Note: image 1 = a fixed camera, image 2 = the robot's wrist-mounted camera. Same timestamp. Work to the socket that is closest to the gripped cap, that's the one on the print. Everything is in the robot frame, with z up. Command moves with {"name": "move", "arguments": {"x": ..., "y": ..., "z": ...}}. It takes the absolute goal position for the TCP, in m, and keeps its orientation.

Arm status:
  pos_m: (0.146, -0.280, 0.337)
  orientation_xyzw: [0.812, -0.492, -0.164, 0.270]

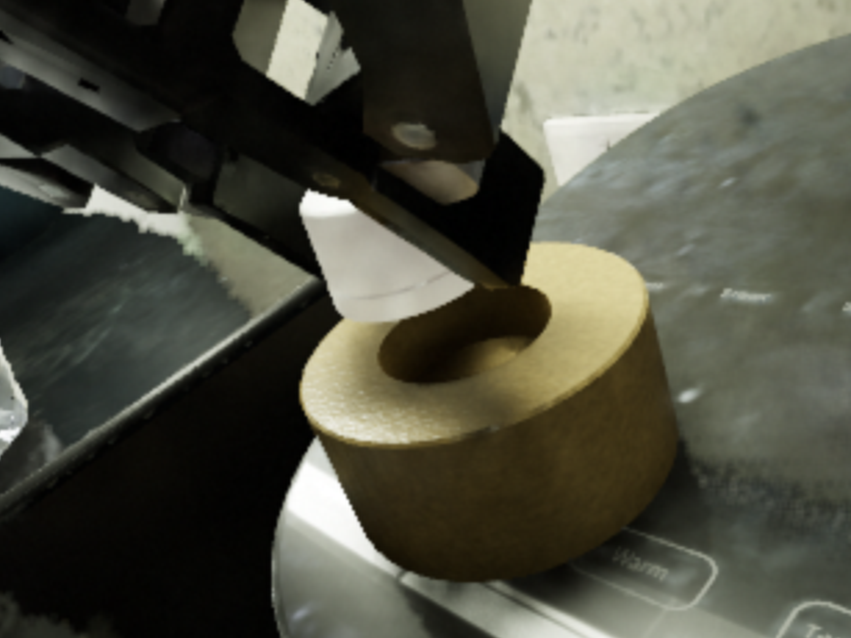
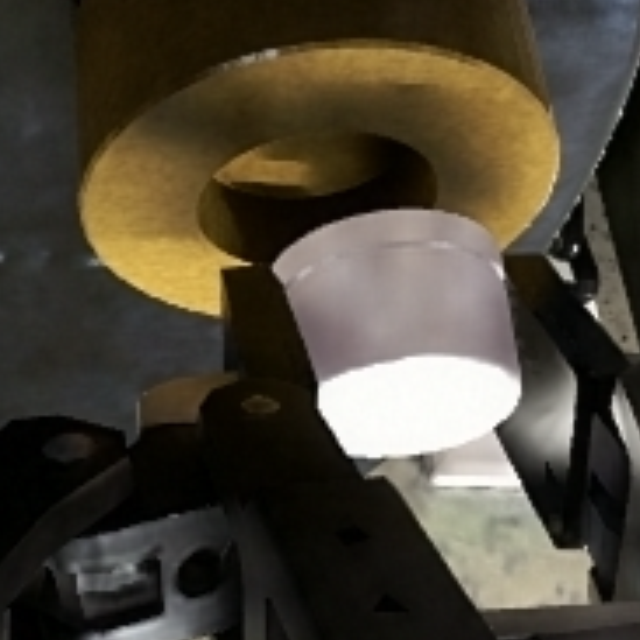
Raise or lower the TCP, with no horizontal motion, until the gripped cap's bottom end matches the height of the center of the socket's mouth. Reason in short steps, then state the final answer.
Now at (0.146, -0.280, 0.337)
Move by (0.000, 0.000, -0.010)
x: 0.146 + 0.000 = 0.146
y: -0.280 + 0.000 = -0.280
z: 0.337 - 0.010 = 0.327
So: {"name": "move", "arguments": {"x": 0.146, "y": -0.280, "z": 0.327}}
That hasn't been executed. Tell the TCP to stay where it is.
{"name": "move", "arguments": {"x": 0.146, "y": -0.280, "z": 0.337}}
